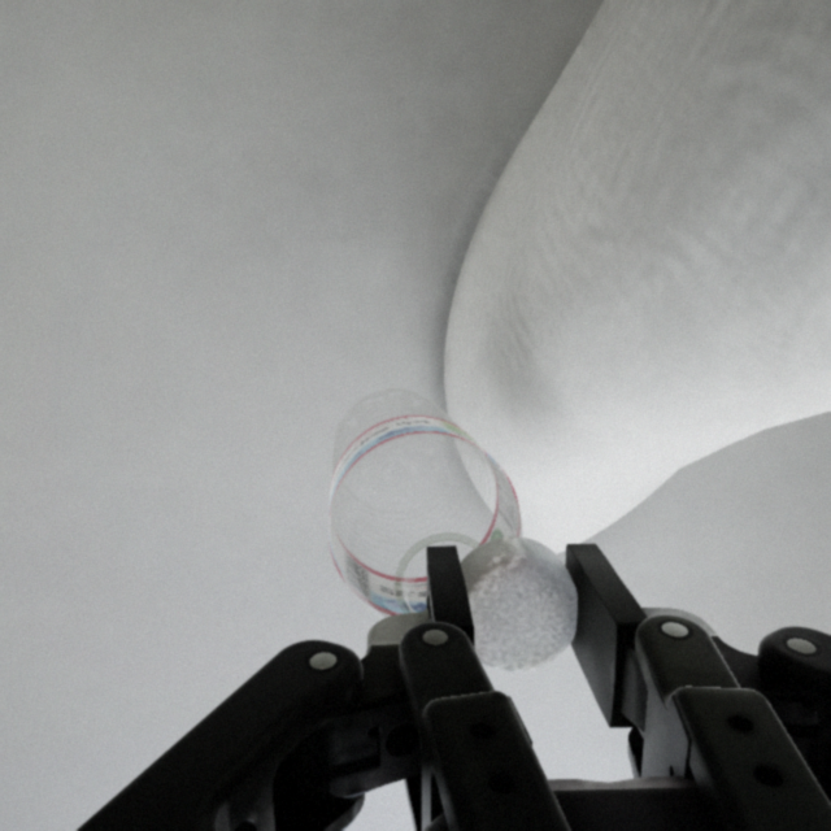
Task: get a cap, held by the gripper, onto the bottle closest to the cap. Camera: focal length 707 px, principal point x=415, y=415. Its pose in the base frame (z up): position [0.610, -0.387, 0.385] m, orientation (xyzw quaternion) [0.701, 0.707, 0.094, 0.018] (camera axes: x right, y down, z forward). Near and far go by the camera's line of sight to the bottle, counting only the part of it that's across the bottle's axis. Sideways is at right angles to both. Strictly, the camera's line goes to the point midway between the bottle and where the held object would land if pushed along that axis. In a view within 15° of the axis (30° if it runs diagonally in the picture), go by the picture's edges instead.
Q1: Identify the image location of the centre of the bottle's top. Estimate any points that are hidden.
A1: x=452, y=599
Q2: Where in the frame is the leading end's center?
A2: x=509, y=593
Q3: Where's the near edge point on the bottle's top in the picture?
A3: x=434, y=561
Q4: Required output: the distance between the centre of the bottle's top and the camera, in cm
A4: 18.4 cm
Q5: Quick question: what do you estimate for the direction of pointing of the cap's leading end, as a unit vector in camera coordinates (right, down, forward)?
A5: [-0.04, -0.21, 0.98]
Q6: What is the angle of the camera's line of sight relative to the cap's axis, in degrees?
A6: 28°
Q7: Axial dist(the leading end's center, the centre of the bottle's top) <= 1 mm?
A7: no
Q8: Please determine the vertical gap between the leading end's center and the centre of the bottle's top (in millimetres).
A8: 14.6 mm
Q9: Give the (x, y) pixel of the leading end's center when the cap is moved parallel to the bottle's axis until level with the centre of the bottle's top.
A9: x=496, y=569
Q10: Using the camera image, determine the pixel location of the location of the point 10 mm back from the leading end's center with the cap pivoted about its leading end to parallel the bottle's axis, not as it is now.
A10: x=520, y=611
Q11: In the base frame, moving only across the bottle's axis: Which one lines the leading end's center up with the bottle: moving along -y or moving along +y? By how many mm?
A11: -y, 10.8 mm
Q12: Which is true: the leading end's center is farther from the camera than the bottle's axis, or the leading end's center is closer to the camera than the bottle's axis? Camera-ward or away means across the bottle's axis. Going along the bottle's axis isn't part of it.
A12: closer
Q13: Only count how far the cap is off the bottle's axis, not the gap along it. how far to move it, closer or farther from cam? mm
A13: farther, 2.2 mm
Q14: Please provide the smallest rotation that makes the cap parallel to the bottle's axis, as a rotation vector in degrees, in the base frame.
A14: [-4, -3, 0]
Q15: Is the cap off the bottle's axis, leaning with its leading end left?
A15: no
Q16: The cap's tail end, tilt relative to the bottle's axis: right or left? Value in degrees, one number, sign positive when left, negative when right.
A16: +5
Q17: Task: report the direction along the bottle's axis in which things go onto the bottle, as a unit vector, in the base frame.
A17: [0.00, 0.00, -1.00]
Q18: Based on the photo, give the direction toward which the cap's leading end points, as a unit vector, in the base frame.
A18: [-0.06, 0.06, -1.00]
